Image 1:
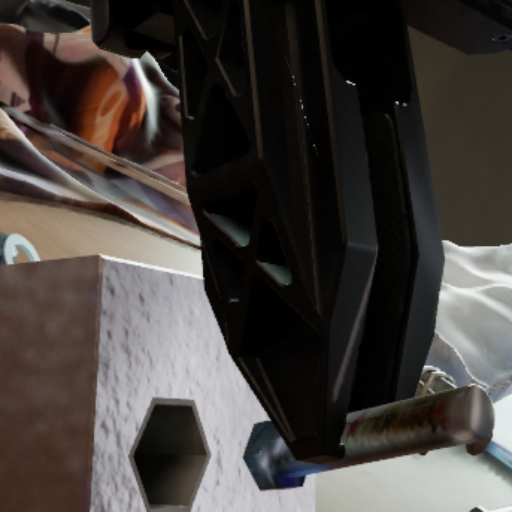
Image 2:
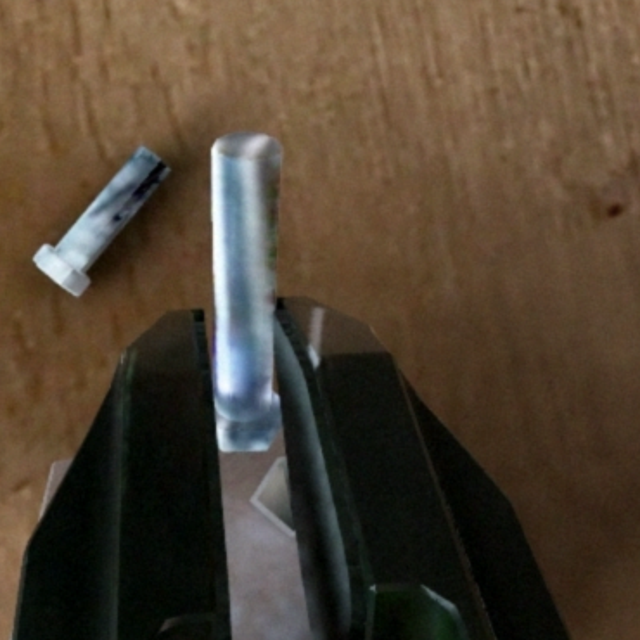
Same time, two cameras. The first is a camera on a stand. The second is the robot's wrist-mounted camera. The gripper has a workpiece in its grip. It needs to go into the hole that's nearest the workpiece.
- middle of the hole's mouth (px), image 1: (171, 455)
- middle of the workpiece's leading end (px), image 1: (269, 457)
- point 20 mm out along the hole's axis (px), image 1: (278, 457)
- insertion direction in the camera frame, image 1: [-0.87, 0.09, 0.49]
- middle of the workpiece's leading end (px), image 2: (242, 426)
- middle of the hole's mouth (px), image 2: (316, 488)
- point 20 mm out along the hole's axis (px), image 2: (294, 367)
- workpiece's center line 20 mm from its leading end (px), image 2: (245, 303)
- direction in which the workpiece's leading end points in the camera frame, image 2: [-0.02, 0.82, 0.57]
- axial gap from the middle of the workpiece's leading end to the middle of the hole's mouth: 12.4 mm
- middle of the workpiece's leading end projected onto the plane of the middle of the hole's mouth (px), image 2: (258, 498)
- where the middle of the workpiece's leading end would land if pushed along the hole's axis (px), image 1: (206, 456)
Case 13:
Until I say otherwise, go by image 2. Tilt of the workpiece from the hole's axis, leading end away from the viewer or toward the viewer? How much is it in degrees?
10° away
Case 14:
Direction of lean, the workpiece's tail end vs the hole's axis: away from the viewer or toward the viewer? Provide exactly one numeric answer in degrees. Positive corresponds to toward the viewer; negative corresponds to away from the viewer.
10
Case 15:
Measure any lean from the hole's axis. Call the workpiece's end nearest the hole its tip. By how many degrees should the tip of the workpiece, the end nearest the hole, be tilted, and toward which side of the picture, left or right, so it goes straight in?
11° to the right
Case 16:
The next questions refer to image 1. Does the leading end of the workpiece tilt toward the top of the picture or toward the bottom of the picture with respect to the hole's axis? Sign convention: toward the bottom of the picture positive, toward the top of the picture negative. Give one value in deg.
9
